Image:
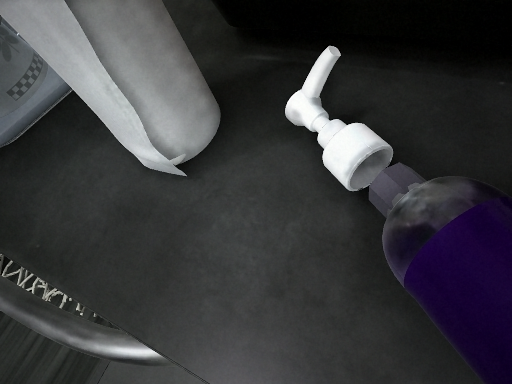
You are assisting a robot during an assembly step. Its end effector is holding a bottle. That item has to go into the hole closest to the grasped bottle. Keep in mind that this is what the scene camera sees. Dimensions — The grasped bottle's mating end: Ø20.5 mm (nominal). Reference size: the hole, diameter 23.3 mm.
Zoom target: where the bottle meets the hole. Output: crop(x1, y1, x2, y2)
crop(272, 90, 512, 330)
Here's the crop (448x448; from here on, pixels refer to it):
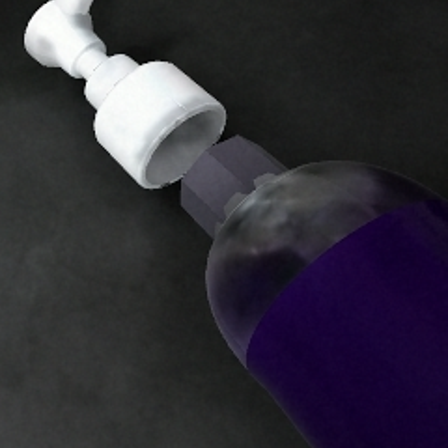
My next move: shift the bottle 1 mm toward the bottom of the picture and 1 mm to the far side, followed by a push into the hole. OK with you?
Not yet. Swing the bottle's back end 13 deg to the far side, pivoting on its leading end. Then make that move, and slide it straight in.
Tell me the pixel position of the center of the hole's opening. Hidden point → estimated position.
(183, 148)
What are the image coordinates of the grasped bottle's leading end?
(218, 175)
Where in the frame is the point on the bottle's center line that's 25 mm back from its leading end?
(296, 246)
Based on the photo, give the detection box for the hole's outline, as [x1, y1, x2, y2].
[144, 110, 221, 184]
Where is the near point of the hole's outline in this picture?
(167, 134)
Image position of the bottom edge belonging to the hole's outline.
(148, 183)
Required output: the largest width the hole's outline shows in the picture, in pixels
100
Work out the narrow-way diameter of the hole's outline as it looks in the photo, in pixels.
40
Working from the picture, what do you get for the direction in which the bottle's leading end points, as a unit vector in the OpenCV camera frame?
[-0.36, -0.60, 0.71]
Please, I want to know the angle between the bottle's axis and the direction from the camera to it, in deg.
57
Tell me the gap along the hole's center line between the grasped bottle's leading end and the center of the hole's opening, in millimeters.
11
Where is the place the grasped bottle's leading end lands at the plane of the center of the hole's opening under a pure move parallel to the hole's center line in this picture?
(185, 144)
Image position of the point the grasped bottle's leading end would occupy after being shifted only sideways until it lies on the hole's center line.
(216, 179)
